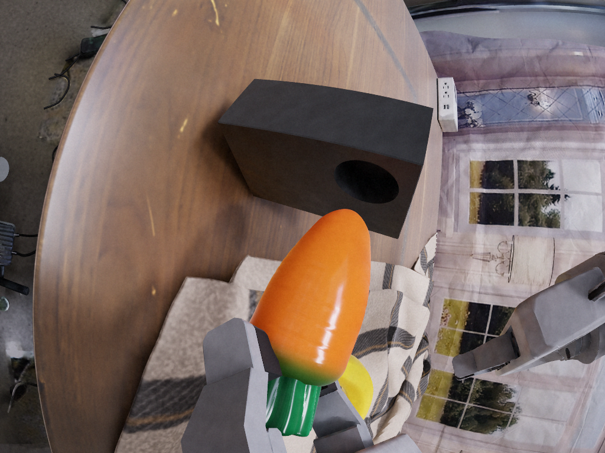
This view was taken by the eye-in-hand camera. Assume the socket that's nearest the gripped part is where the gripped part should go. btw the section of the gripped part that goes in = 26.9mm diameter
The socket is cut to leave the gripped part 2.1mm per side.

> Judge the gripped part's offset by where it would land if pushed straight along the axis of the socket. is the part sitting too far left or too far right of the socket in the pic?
too far left
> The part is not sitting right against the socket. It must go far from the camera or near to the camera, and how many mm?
Near to the camera, by 1.8 mm.
